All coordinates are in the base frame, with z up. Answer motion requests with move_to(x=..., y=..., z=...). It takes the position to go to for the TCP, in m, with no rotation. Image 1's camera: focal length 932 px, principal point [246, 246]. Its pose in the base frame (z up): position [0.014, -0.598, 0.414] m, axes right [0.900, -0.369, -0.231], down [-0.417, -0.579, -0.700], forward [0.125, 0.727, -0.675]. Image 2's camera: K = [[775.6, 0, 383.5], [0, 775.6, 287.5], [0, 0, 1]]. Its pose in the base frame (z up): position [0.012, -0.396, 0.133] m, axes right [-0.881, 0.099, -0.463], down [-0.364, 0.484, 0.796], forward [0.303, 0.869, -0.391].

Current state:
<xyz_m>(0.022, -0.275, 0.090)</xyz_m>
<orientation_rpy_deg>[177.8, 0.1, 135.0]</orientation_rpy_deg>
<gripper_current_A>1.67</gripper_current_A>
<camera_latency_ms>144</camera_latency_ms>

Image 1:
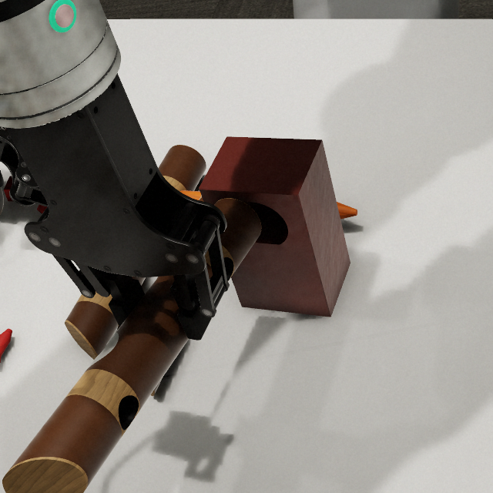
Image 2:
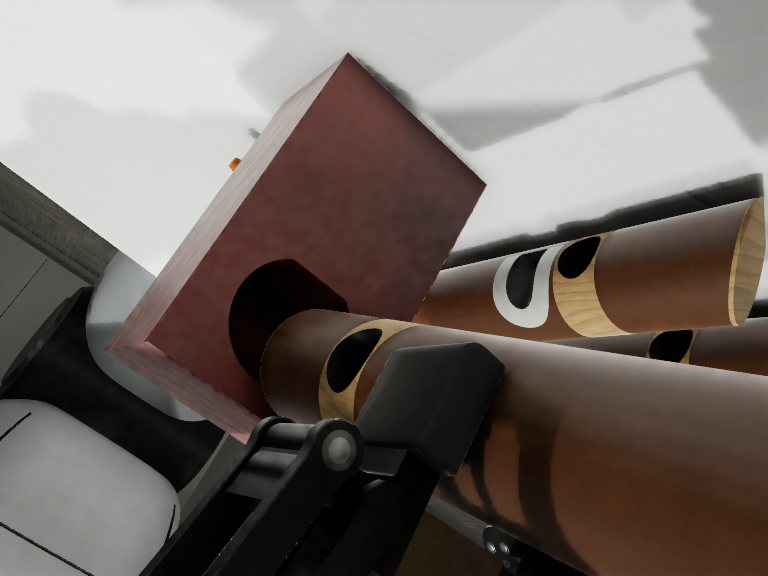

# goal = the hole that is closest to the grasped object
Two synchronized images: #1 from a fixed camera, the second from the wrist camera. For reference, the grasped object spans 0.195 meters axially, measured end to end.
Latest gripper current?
1.67 A
